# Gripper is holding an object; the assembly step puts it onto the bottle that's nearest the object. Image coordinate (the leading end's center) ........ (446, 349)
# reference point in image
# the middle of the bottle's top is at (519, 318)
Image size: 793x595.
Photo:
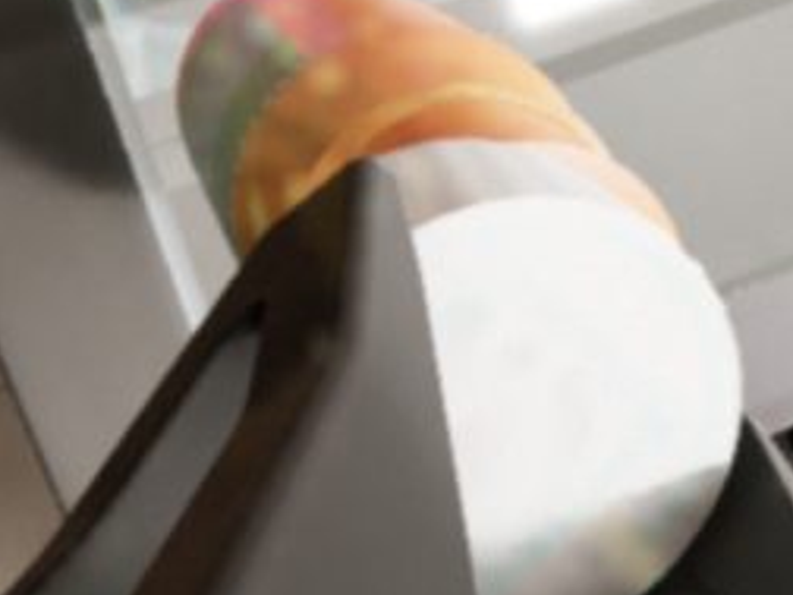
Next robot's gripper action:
Move the object 12 mm to the right and 3 mm toward the bottom of the picture. Then guide it straight on.
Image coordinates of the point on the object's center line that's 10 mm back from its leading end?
(479, 391)
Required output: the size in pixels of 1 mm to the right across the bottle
9.0
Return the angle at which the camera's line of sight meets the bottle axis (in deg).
28.6
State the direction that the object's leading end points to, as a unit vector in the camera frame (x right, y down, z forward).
[-0.26, -0.25, 0.93]
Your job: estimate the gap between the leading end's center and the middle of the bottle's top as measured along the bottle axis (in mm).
13
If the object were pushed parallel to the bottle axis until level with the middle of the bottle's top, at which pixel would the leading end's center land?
(409, 300)
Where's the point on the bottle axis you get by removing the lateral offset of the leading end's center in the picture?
(565, 367)
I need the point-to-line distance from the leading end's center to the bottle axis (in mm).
12
